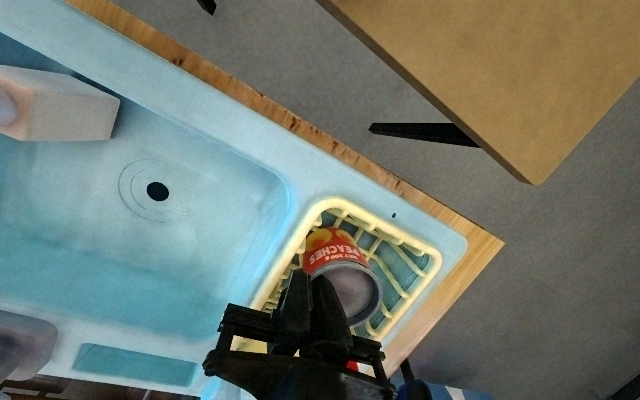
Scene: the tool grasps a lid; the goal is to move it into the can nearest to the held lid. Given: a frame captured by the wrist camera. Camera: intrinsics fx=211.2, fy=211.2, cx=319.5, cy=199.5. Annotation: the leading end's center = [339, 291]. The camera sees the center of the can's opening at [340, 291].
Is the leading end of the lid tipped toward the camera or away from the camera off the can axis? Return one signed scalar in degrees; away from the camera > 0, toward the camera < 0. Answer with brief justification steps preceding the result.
If it were straight, the lid would be seen about 46° from end-on
It's seen about 44° from end-on
Its back end leans 46 - 44 = 2° toward the camera, so its leading end points away from the camera
Final answer: 2
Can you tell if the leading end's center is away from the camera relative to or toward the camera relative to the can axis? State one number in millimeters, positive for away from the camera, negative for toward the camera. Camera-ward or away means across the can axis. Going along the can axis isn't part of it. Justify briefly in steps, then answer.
Leading end at [339, 291], can at [340, 291]
Gap along the axis ≈ 3.2 mm
Pushed straight in, it lands at [338, 288]
Its miss has a component of 2.8 px toward the camera
Scale that way ≈ 0.93 px/mm
Offset = 2.8 / 0.93 = 3.0 mm
Final answer: -3.0
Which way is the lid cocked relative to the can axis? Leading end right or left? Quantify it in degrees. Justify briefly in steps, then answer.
Leading end at [339, 291]
10 mm back along its center line: [341, 301]
If it were straight, that would be at [342, 301]
The difference has a component of 0.8 px left
At about 1.31 px/mm, that's 0.8 / 1.31 = 0.6 mm
Its back end leans asin(0.6 / 10) = 3° that way, so its leading end points right
Final answer: right, 3°
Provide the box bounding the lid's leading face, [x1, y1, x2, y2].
[303, 260, 375, 319]
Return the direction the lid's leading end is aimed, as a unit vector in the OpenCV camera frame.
[-0.08, -0.34, 0.94]
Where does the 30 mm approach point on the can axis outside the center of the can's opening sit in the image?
[350, 323]
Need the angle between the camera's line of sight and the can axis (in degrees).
45°
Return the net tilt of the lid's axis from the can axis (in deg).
4°
